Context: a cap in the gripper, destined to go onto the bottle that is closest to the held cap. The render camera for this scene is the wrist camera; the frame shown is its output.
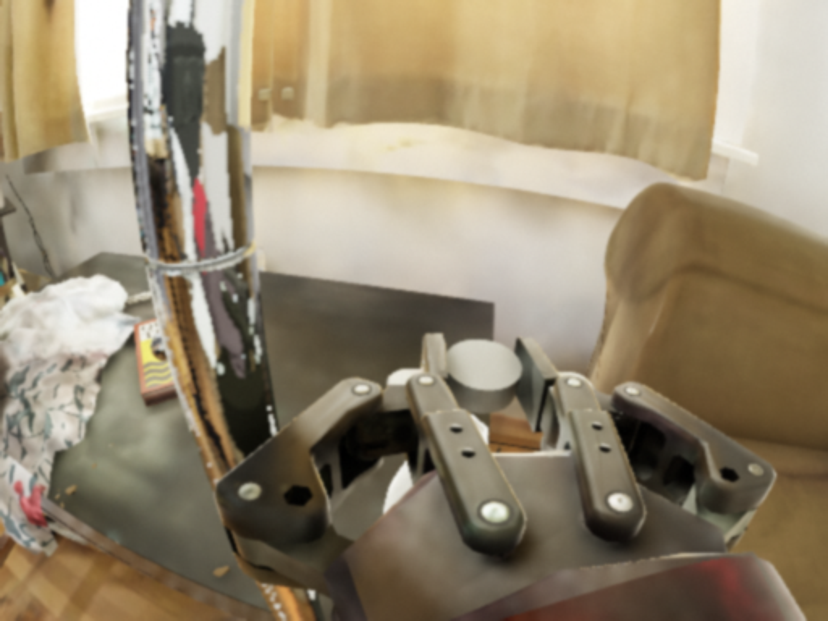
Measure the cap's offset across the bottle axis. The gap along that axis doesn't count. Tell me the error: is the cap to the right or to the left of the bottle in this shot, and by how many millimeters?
To the right, 4.1 millimeters
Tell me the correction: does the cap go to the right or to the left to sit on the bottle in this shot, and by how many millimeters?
To the left, 4.1 millimeters
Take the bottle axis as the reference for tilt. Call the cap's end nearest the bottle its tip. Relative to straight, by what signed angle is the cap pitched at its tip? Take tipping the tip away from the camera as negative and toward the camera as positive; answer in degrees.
-4°
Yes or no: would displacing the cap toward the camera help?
Yes
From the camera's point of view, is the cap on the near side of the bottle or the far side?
The far side.
